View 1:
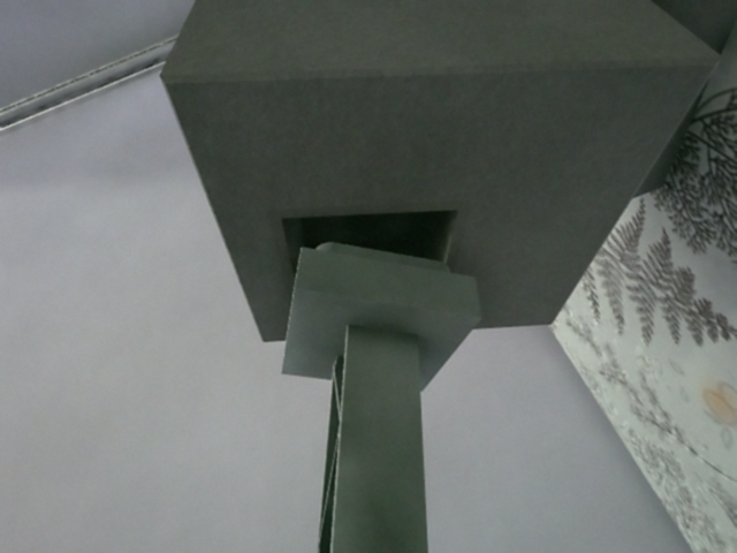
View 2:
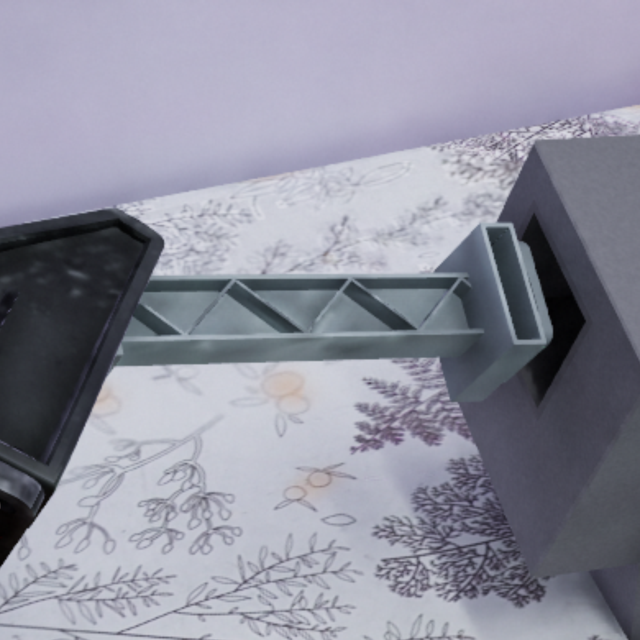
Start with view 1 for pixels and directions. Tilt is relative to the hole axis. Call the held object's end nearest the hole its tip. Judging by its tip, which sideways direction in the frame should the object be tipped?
Left

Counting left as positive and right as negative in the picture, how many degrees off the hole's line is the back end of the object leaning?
6°

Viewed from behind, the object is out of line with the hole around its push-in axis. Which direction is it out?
Clockwise

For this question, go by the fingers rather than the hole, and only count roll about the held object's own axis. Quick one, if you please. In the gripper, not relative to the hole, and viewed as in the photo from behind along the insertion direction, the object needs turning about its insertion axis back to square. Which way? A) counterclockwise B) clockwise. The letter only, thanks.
A

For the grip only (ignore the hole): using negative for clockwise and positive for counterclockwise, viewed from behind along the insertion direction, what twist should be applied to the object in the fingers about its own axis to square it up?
2°

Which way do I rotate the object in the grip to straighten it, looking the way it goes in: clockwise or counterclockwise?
counterclockwise
